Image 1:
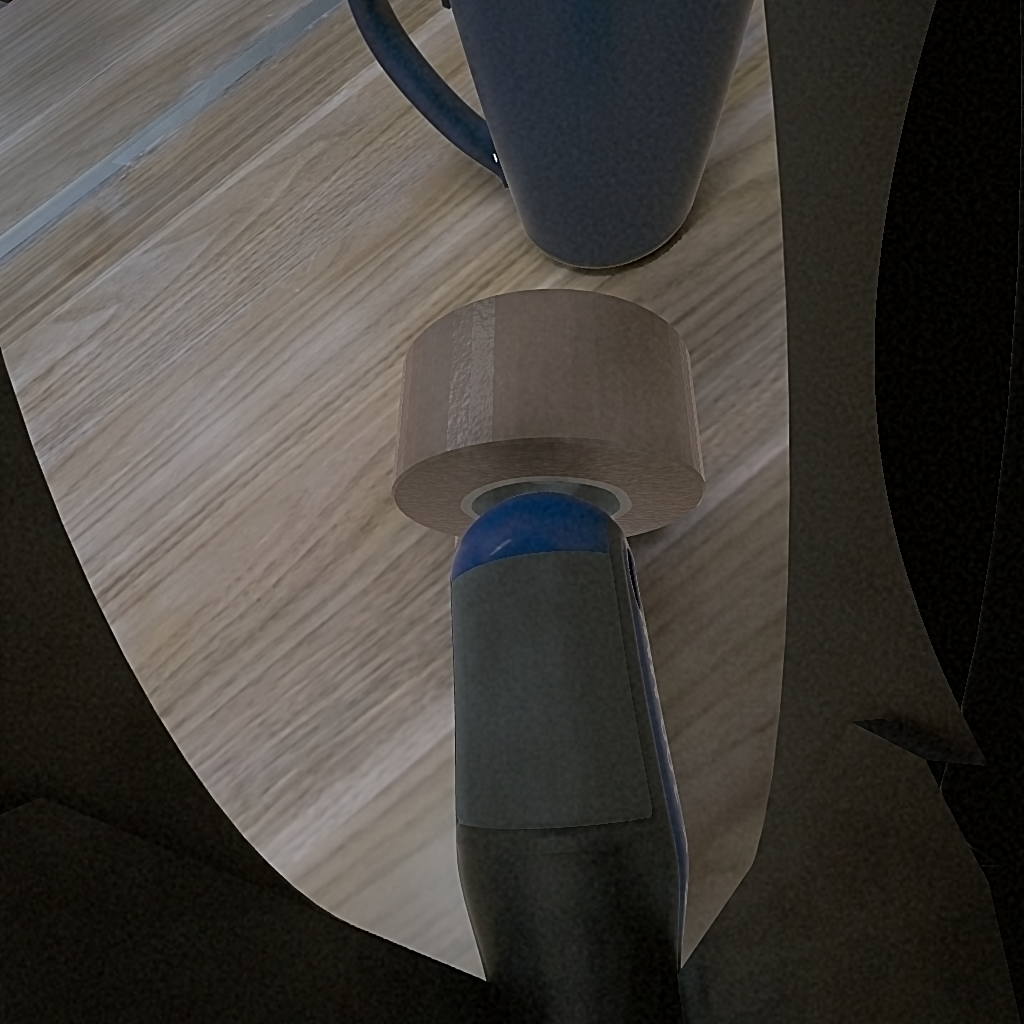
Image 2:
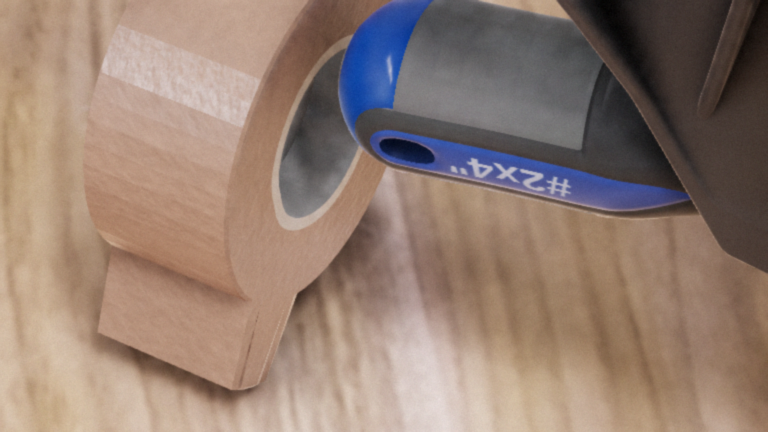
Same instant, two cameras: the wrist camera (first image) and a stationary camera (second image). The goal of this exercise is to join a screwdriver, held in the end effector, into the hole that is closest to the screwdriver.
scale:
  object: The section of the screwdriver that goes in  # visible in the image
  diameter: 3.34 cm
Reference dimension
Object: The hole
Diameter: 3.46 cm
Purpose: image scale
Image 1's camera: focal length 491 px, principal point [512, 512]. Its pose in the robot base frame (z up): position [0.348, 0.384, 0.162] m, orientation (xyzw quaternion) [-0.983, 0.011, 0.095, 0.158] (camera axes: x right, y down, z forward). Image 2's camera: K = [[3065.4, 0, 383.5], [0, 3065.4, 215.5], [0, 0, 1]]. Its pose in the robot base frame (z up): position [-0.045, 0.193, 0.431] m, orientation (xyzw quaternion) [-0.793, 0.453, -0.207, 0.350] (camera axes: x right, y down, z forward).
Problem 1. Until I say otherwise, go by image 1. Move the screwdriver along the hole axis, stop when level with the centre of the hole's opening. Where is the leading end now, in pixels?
[534, 480]

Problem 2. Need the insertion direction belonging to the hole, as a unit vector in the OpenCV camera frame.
[0.01, -0.95, 0.31]

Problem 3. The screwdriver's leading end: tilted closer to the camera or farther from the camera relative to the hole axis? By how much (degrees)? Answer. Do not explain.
7° farther

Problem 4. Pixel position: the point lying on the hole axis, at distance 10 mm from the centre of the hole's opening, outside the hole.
[545, 549]

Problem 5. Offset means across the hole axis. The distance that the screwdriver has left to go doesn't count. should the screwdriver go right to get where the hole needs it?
yes

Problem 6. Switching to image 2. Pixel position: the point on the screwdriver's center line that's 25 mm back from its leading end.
[475, 93]

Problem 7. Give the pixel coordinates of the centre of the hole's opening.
[326, 132]

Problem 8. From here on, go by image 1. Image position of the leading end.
[534, 504]

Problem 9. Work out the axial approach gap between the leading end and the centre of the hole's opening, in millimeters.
5.3

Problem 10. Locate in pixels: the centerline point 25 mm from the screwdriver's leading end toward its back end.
[548, 631]

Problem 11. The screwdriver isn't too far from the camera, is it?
No, it isn't.

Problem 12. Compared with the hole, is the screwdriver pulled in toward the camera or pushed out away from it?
Pulled in

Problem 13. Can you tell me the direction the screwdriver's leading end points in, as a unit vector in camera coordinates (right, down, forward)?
[-0.07, -0.90, 0.42]

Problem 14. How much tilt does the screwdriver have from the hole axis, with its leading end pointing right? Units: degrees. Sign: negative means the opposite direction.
-5

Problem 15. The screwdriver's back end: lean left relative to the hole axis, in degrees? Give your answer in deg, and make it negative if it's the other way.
-5

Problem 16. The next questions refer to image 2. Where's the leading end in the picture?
[351, 67]

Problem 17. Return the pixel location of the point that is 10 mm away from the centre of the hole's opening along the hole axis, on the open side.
[372, 150]

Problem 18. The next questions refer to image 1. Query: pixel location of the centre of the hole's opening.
[545, 508]

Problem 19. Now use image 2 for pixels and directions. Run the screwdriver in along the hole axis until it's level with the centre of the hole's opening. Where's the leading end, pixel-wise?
[327, 58]
